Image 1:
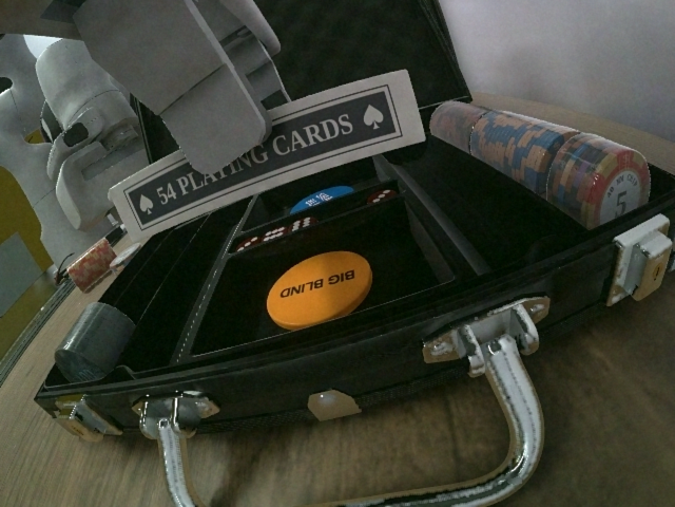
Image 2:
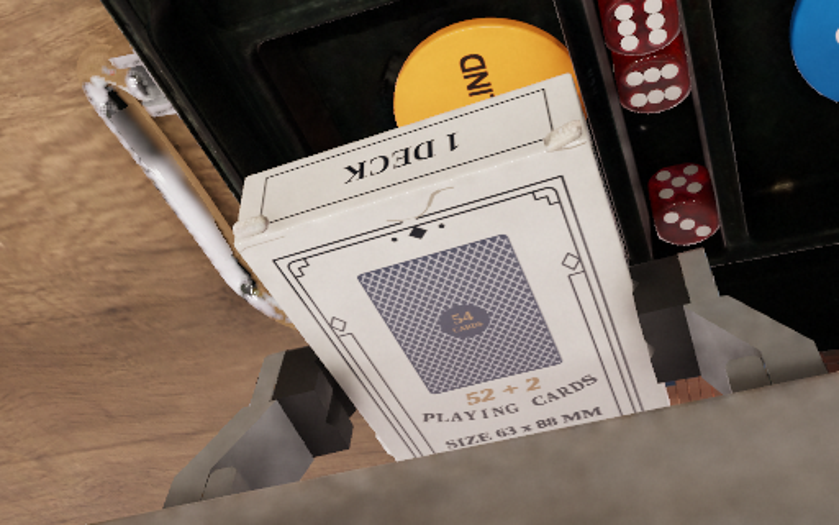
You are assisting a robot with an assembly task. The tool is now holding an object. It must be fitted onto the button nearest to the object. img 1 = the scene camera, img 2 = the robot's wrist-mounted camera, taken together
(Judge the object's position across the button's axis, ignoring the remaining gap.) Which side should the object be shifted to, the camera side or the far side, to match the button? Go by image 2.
The camera side, 6 mm.

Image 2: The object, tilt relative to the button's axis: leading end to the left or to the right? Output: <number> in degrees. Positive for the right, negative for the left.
-6

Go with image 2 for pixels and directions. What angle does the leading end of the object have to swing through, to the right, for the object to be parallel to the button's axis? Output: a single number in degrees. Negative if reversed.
6

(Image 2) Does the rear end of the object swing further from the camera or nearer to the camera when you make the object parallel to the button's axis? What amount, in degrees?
0°

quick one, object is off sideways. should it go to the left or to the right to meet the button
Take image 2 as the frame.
to the right

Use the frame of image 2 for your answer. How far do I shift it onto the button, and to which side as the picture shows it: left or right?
1 mm to the right

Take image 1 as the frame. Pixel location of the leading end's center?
(277, 171)

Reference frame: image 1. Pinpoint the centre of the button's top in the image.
(316, 283)

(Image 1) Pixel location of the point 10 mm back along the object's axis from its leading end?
(267, 145)

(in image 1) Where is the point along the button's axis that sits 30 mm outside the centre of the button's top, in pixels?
(288, 224)

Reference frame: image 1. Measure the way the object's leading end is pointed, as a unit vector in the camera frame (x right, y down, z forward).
[0.30, 0.86, 0.41]

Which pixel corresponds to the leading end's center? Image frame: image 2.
(476, 280)

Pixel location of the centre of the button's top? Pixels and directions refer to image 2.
(489, 112)

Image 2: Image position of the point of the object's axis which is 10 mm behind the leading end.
(479, 316)

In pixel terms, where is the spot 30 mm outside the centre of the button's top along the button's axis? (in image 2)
(486, 191)

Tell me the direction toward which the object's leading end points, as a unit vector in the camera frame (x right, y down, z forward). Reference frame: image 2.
[-0.02, -0.72, 0.69]

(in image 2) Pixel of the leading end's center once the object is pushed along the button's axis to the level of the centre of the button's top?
(483, 132)

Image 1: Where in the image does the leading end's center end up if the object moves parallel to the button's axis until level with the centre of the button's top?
(328, 284)

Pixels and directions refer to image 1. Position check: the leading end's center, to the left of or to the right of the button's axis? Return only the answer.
Right

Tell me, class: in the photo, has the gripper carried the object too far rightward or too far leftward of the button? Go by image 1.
It has carried it too far rightward.
